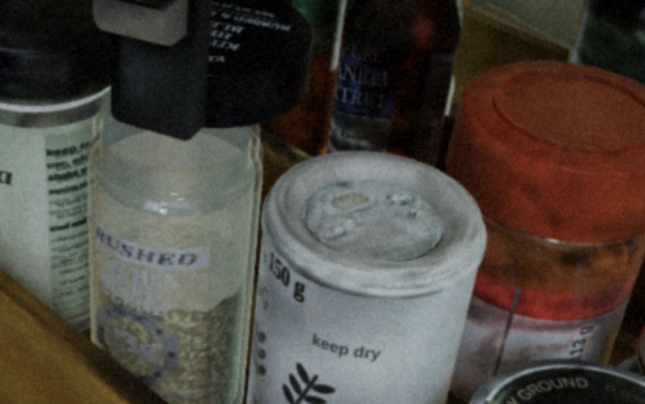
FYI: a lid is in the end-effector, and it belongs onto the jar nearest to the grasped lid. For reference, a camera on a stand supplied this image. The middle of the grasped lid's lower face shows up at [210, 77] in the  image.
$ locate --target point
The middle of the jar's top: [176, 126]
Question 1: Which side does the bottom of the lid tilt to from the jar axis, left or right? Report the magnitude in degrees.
0°

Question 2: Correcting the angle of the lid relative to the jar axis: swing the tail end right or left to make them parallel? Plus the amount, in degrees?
0°

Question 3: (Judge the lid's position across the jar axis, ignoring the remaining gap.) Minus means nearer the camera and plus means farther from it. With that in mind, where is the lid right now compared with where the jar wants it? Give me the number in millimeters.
-3.0 mm

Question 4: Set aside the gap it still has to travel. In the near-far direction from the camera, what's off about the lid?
It's too near the camera.
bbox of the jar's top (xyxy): [92, 84, 259, 172]
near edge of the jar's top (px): [173, 172]
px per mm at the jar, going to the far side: 2.0
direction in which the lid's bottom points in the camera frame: [-0.04, 0.79, 0.61]
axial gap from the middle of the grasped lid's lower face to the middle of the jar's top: 16.2 mm
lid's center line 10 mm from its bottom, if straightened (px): [212, 41]
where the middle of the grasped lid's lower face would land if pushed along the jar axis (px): [207, 133]
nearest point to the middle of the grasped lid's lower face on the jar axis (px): [177, 70]
